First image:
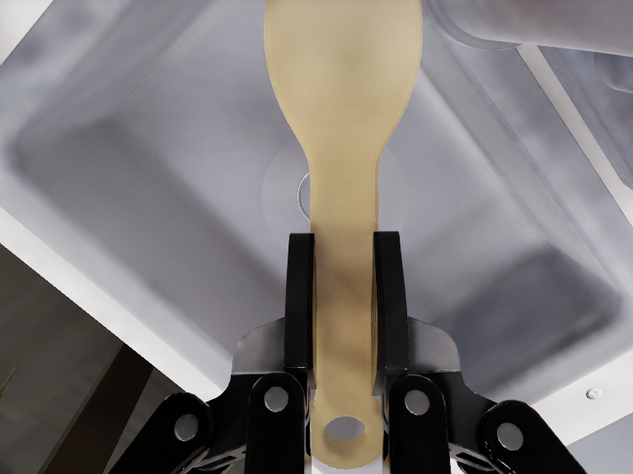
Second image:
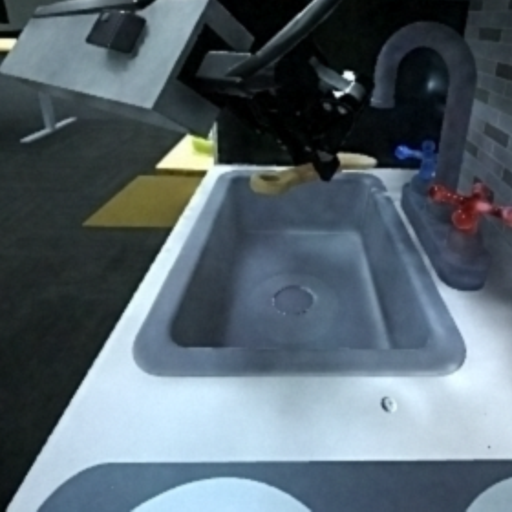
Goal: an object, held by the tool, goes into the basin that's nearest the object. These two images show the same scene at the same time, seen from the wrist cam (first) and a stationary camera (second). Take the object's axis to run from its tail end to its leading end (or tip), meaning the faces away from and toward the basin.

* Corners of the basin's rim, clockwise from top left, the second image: [231, 174], [368, 177], [443, 349], [156, 349]
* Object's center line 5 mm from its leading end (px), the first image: [342, 233]
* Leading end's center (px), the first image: [341, 228]
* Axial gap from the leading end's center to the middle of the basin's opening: 46.8 mm
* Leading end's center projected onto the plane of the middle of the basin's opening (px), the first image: [337, 179]
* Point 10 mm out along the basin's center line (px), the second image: [301, 221]
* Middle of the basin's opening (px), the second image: [301, 232]
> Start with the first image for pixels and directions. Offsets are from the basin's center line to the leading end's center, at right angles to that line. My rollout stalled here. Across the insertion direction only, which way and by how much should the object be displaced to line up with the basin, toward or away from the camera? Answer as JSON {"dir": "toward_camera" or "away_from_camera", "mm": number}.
{"dir": "away_from_camera", "mm": 25.7}
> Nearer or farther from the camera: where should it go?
farther
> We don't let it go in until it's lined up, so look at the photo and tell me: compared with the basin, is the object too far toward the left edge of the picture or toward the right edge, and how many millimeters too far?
Toward the right edge, 2.1 mm
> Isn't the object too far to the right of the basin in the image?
Yes
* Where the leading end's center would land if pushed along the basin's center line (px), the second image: [320, 220]
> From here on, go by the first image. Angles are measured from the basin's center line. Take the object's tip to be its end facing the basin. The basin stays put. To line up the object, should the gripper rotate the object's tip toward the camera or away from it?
Rotate the tip 8° toward the camera.
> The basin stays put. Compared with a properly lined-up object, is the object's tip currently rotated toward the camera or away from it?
The tip is rotated 8° away from the camera.
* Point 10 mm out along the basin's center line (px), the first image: [336, 251]
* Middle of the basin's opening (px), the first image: [336, 240]
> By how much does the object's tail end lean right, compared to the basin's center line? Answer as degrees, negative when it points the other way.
0
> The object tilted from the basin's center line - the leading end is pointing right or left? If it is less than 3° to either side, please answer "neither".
neither
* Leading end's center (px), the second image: [322, 172]
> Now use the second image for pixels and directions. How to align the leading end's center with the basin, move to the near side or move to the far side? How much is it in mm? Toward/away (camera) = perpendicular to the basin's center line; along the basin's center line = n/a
Near side, 20.3 mm
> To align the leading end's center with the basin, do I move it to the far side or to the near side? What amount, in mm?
Near side, 20.3 mm
